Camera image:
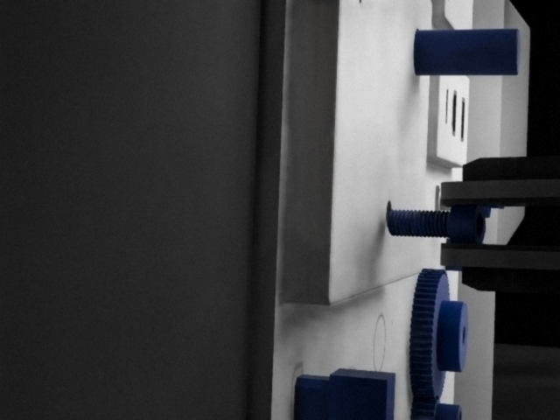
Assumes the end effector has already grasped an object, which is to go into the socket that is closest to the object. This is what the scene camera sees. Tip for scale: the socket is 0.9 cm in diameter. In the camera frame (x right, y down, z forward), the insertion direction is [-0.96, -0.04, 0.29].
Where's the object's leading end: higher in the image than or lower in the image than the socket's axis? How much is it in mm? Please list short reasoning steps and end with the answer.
Leading end at (392, 222), socket at (389, 214)
Gap along the axis ≈ 2.9 mm
Pushed straight in, it lands at (382, 222)
Its miss has a component of 7.8 px down in the image
Scale that way ≈ 3.17 px/mm
Offset = 7.8 / 3.17 = 2.5 mm
Answer: lower, 2.5 mm

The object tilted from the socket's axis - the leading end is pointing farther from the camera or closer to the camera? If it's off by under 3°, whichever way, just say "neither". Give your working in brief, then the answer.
If it were straight, the object would be seen about 79° from end-on
It's seen about 69° from end-on
Its rear end leans 79 - 69 = 10° closer to the camera, so its leading end points farther from the camera
Answer: farther

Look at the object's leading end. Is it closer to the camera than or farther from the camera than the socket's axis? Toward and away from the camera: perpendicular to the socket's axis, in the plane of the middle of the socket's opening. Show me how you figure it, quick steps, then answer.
Leading end at (392, 222), socket at (389, 214)
Gap along the axis ≈ 2.9 mm
Pushed straight in, it lands at (382, 222)
Its miss has a component of 5.8 px closer to the camera
Scale that way ≈ 0.6 px/mm
Offset = 5.8 / 0.6 = 9.7 mm
Answer: closer

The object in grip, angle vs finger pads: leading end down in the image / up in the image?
up
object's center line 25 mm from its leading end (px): (470, 224)
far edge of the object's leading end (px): (396, 222)
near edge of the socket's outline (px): (386, 214)
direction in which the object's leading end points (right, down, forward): [-0.89, -0.02, 0.46]
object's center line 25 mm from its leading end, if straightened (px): (473, 226)
